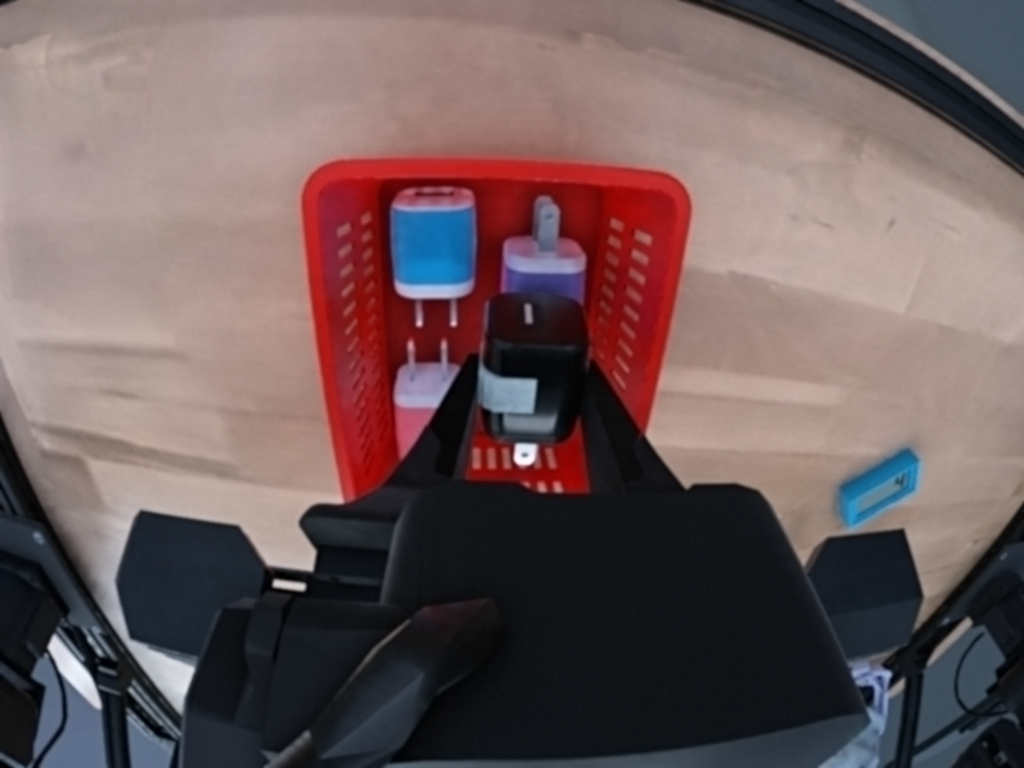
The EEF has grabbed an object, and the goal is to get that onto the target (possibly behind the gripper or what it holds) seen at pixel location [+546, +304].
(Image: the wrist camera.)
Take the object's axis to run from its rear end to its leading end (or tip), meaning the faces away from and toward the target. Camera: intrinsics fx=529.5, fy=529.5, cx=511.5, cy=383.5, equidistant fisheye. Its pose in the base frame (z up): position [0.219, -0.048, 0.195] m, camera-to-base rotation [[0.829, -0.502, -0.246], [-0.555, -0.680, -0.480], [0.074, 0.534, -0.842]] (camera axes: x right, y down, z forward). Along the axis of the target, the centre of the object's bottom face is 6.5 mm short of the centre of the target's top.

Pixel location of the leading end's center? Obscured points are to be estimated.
[530, 339]
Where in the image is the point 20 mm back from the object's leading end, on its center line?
[532, 375]
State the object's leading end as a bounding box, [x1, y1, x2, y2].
[492, 288, 572, 385]
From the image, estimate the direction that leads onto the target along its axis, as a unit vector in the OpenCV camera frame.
[-0.07, -0.53, 0.84]
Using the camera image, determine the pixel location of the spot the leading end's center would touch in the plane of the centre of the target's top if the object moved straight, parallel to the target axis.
[528, 331]
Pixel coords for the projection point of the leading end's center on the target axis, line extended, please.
[549, 312]
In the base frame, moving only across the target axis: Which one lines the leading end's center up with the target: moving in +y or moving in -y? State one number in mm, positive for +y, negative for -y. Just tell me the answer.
+4.9
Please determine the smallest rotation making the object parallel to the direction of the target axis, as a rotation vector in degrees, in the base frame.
[-2, 6, 0]
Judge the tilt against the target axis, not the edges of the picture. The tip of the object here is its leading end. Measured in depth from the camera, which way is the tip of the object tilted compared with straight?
Toward the camera
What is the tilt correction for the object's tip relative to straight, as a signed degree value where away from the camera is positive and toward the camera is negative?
+4°
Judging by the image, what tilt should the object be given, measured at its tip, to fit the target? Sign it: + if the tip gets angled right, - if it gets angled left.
-5°
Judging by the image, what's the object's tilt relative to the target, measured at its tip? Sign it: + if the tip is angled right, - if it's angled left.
5°
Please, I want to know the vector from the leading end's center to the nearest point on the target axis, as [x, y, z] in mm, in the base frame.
[10.6, 4.9, 0.0]
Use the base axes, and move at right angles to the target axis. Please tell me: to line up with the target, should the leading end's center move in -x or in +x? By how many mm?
10.6 mm +x
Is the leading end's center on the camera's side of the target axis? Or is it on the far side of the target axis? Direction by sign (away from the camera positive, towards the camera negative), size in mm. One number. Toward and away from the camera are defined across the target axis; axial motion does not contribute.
+8.0
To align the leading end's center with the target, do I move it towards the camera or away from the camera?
Towards
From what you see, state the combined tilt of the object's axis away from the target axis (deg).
6
